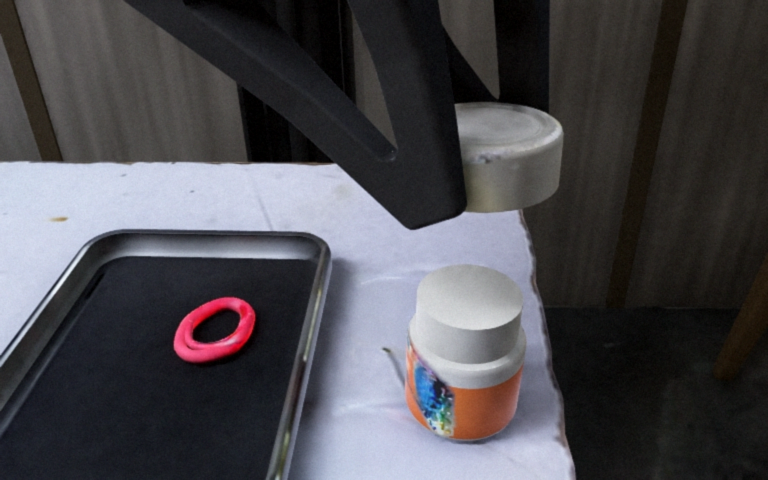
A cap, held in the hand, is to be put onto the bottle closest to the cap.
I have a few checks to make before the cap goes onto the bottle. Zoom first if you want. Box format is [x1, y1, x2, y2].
[310, 60, 620, 370]
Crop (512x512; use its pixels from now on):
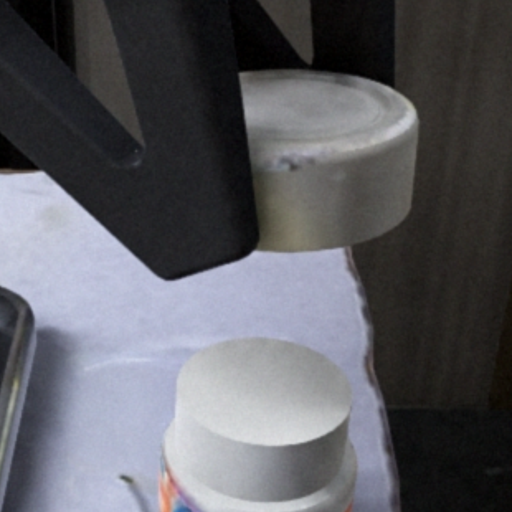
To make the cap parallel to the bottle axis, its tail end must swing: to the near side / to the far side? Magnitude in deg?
5 degrees to the near side
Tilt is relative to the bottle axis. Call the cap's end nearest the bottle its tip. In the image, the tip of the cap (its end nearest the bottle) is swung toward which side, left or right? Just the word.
right
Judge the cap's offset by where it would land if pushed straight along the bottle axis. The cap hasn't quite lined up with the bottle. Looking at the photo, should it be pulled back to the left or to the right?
It should be pulled back to the left.
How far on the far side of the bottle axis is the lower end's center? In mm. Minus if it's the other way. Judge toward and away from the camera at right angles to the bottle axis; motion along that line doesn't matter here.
1.7
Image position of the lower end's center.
[281, 200]
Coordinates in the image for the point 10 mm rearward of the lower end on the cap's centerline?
[281, 125]
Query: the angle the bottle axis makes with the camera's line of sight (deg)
52
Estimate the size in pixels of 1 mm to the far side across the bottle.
4.4
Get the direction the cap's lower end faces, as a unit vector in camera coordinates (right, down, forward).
[0.06, 0.88, 0.46]
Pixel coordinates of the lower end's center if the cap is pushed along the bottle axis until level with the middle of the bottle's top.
[270, 381]
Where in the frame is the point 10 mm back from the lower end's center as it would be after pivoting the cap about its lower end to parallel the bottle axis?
[285, 128]
